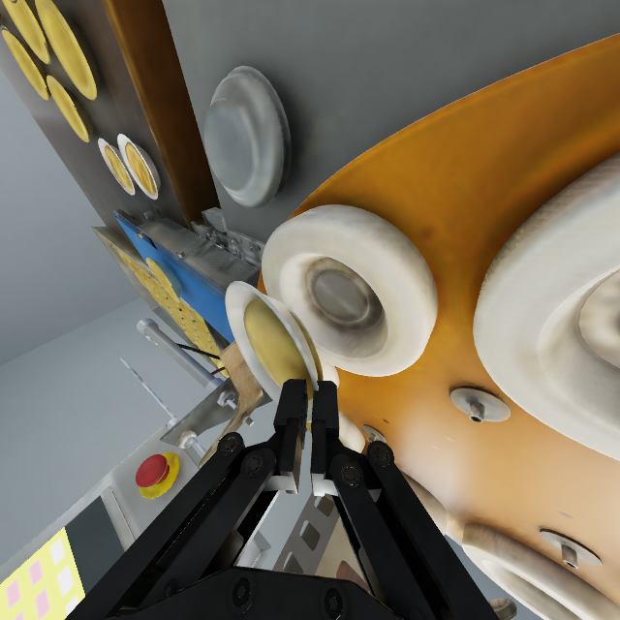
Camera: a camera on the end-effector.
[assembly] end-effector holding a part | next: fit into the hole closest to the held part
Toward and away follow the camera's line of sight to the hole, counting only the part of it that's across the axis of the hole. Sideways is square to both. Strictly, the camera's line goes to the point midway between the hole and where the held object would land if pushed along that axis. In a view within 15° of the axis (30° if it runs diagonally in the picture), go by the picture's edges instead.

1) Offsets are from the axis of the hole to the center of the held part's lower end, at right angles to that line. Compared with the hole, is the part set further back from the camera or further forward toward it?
Further back
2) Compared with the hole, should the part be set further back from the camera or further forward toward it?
Further forward
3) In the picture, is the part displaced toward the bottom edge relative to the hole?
No
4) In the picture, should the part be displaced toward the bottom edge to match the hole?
Yes
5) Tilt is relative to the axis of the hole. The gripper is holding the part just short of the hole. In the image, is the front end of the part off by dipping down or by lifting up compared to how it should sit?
down
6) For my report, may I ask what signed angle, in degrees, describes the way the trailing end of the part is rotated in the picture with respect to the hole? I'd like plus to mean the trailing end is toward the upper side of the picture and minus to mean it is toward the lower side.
+11.5°
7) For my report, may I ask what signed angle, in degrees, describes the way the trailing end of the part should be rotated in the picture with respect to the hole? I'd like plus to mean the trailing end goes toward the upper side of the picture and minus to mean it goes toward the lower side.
-11.5°
